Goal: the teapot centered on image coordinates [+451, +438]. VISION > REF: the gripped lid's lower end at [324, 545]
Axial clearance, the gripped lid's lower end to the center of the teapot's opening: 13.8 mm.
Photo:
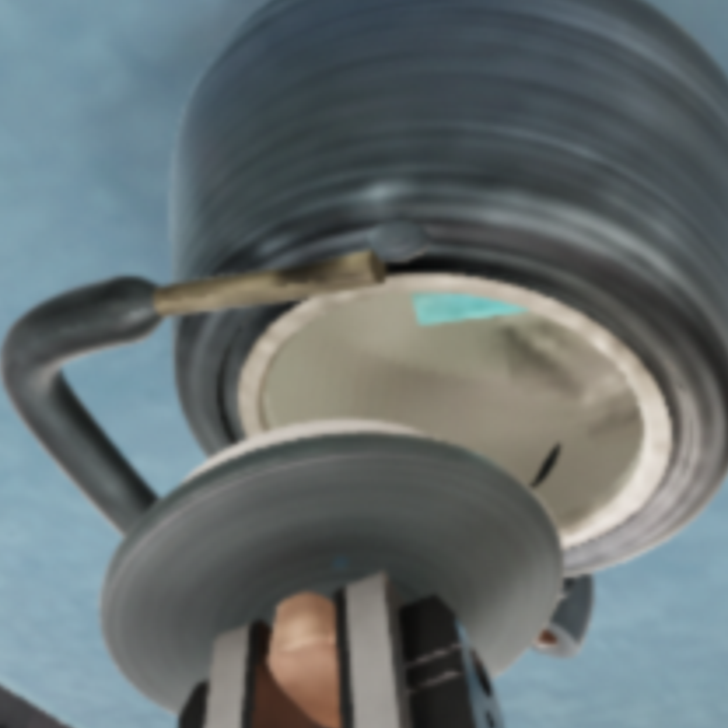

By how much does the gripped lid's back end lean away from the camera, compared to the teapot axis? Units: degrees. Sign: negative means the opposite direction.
-9

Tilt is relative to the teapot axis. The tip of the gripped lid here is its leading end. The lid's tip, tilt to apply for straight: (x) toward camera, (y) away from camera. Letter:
x

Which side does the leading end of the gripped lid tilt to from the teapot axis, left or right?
Left

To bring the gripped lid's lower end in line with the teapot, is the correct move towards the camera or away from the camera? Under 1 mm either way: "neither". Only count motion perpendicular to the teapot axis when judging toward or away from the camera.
Towards
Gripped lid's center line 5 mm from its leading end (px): [329, 573]
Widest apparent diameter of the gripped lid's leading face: 350 px
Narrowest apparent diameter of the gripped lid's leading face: 226 px
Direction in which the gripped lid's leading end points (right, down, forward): [-0.14, -0.77, 0.62]
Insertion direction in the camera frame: [0.18, -0.84, 0.52]
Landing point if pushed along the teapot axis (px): [342, 466]
